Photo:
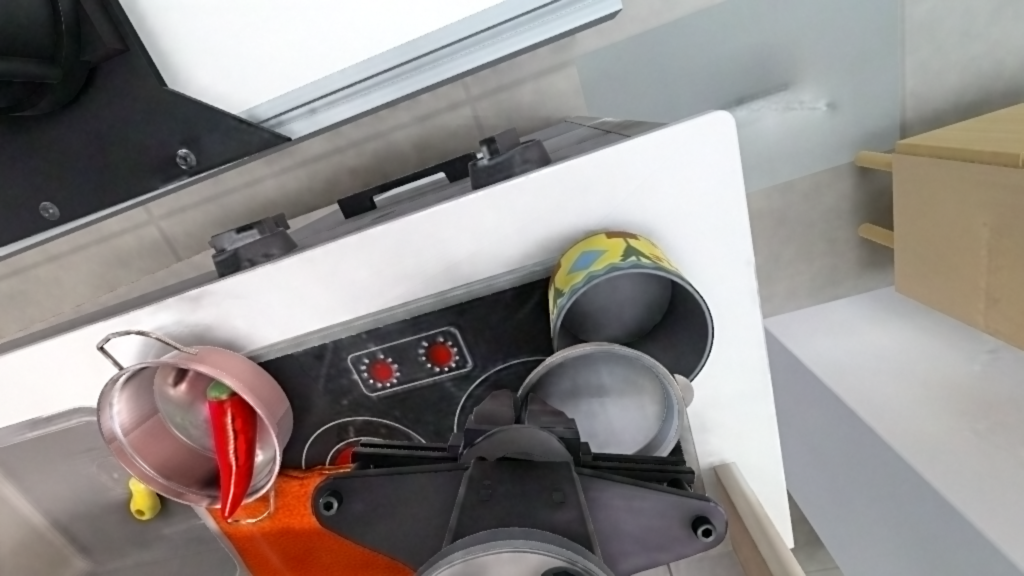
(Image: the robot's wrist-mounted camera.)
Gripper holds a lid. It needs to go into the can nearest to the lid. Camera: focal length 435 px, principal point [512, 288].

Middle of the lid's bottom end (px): [594, 405]
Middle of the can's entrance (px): [631, 342]
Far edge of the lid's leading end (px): [611, 459]
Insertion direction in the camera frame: [0.05, -0.38, 0.92]
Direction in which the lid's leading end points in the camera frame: [0.04, -0.37, 0.93]
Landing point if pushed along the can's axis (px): [591, 392]
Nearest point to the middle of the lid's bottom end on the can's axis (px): [636, 353]

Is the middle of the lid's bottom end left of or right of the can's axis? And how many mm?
21 mm left

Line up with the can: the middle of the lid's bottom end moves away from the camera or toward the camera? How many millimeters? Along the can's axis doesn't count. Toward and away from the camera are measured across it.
19 mm toward

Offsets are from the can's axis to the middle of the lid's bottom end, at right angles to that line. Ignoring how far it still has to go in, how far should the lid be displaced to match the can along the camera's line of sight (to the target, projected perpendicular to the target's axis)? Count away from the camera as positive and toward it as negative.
-19 mm
